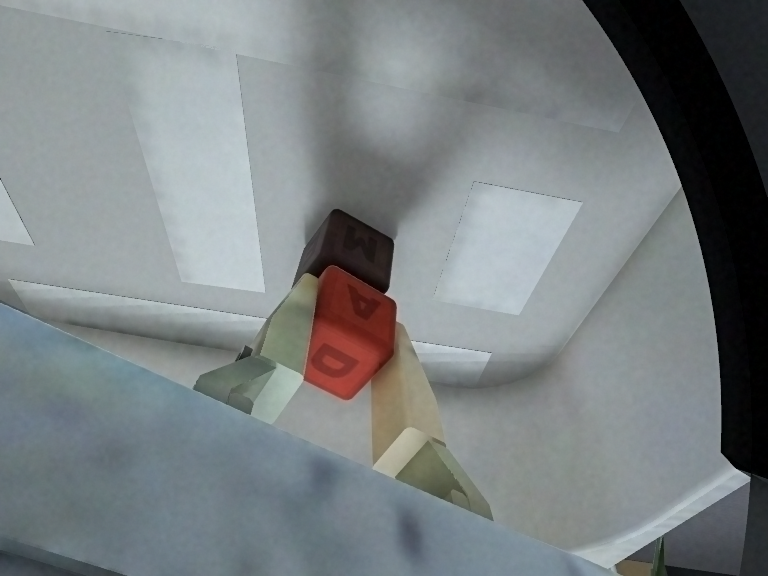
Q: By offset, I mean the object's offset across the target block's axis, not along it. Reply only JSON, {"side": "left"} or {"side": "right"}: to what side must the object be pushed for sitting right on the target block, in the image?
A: {"side": "left"}

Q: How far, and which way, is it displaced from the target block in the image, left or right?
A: 3.9 mm right

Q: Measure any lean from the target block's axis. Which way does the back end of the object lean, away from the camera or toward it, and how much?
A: Toward the camera, 11 degrees.

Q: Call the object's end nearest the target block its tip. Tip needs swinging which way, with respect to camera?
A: Toward the camera.

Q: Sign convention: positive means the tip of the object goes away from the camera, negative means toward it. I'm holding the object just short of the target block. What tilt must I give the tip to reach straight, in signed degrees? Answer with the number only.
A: -11
